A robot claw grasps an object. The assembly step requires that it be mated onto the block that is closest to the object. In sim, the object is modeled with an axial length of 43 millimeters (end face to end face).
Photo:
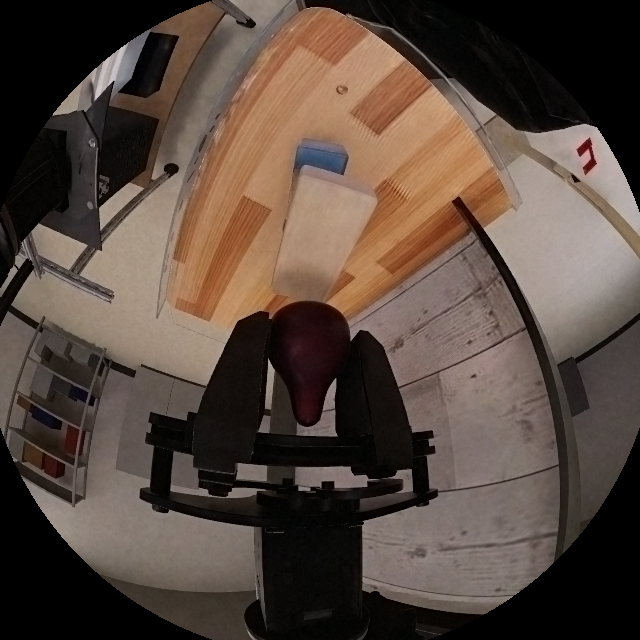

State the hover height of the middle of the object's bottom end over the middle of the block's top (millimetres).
19.5
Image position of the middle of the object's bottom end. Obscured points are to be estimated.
(308, 317)
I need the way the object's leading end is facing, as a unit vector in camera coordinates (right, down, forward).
[-0.01, -0.83, 0.56]
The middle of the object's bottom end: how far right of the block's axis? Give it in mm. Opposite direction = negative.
-1.4
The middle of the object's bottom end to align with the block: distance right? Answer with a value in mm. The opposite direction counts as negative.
1.4
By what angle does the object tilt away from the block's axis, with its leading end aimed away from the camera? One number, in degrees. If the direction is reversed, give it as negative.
-1
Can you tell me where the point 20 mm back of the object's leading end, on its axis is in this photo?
(308, 362)
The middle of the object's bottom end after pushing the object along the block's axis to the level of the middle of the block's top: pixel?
(310, 283)
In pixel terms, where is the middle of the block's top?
(315, 253)
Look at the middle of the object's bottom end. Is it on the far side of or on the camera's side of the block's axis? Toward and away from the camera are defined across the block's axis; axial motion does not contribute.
far side
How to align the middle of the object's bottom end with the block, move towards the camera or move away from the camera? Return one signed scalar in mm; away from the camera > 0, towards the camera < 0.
-17.6
